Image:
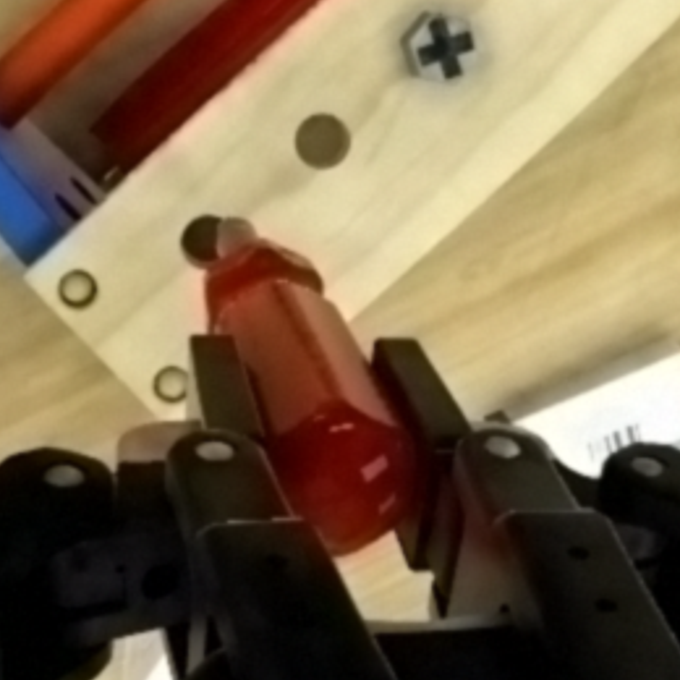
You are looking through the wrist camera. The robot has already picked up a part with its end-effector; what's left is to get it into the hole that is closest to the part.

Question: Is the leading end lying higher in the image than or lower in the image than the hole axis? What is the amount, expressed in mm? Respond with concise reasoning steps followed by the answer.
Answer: Leading end at (229, 224), hole at (208, 242)
Gap along the axis ≈ 16.3 mm
Pushed straight in, it lands at (226, 212)
Its miss has a component of 30.5 px toward the top of the picture
Scale that way ≈ 3.69 px/mm
Offset = 30.5 / 3.69 = 8.3 mm
Answer: higher, 8.3 mm
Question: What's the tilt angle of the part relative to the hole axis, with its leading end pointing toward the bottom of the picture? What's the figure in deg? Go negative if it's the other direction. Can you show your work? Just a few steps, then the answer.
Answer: Leading end at (229, 224)
50 mm back along its center line: (257, 292)
If it were straight, that would be at (244, 271)
The difference has a component of 20.8 px toward the bottom of the picture
At about 4.73 px/mm, that's 20.8 / 4.73 = 4.4 mm
Its back end leans asin(4.4 / 50) = 5° that way, so its leading end points toward the top of the picture
Answer: -5
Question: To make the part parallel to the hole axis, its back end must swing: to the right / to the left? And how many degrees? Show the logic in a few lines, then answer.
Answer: Leading end at (229, 224)
50 mm back along its center line: (257, 292)
If it were straight, that would be at (244, 271)
The difference has a component of 13.7 px to the right
At about 4.86 px/mm, that's 13.7 / 4.86 = 2.8 mm
Its back end leans asin(2.8 / 50) = 3° that way, so its leading end points to the left
Answer: left, 3 degrees
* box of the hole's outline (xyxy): [181, 215, 236, 269]
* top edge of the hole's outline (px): (209, 215)
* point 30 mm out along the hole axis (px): (214, 269)
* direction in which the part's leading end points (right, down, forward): [-0.04, -0.31, 0.95]
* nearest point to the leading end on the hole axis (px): (211, 256)
